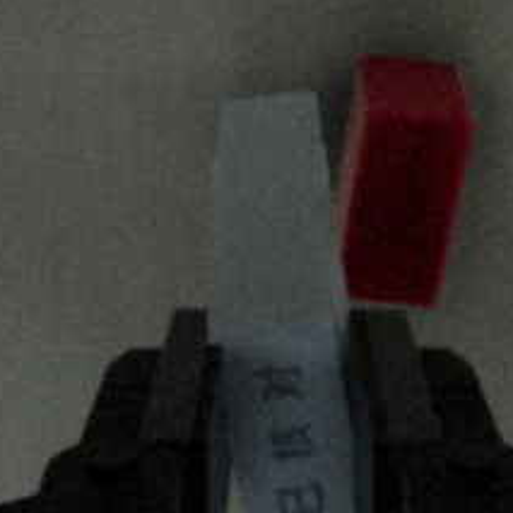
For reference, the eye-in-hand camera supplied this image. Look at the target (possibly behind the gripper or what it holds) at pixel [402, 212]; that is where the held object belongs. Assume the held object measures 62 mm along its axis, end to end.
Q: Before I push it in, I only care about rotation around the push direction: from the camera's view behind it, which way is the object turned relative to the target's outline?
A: Counterclockwise
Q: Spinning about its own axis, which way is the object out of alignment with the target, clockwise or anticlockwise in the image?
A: It's out anticlockwise.
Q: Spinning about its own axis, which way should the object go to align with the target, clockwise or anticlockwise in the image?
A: It should go clockwise.
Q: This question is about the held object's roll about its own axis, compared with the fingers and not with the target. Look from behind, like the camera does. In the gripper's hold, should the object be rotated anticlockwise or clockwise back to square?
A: It should be rotated clockwise by 8 degrees.
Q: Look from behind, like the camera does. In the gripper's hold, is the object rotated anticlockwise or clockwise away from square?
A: It's rotated anticlockwise by 8 degrees.
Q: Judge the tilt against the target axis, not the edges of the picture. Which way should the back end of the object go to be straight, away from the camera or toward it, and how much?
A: Away from the camera, 2 degrees.
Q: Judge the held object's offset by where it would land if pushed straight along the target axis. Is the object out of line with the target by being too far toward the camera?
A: Yes
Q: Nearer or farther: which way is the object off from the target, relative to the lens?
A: Nearer
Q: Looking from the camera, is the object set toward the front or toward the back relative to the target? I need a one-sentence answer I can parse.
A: It is set toward the front.
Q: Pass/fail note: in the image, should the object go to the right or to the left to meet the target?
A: To the right
